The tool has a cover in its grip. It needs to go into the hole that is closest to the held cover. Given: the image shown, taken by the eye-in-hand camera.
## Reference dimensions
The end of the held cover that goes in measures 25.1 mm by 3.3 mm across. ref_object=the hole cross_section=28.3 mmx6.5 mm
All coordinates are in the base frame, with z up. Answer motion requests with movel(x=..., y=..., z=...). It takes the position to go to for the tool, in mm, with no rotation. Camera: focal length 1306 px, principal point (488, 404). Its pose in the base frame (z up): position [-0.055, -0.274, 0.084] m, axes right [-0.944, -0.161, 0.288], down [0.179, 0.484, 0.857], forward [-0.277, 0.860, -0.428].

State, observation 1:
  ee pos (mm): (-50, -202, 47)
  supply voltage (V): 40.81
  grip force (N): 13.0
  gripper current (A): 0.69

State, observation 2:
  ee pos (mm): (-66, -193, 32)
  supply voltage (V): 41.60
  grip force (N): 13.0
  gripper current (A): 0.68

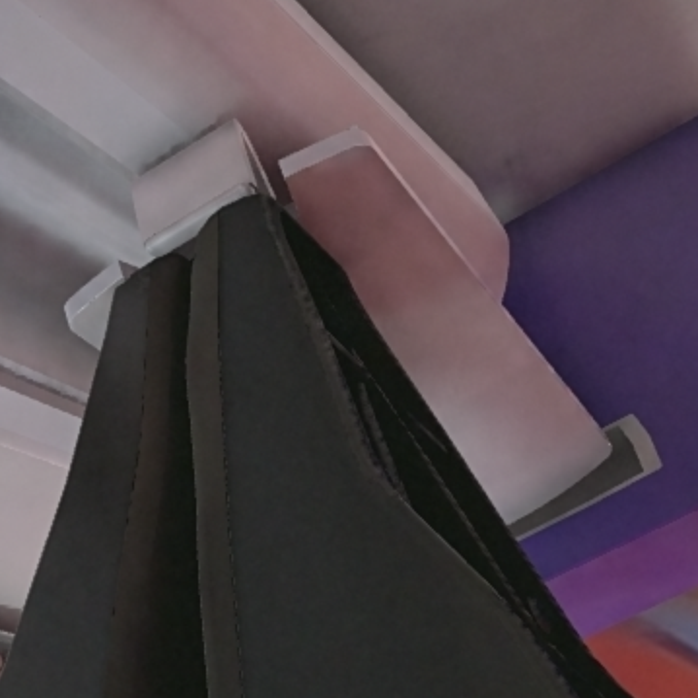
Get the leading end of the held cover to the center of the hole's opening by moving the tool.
movel(x=-66, y=-193, z=32)
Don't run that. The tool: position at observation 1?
(-50, -202, 47)
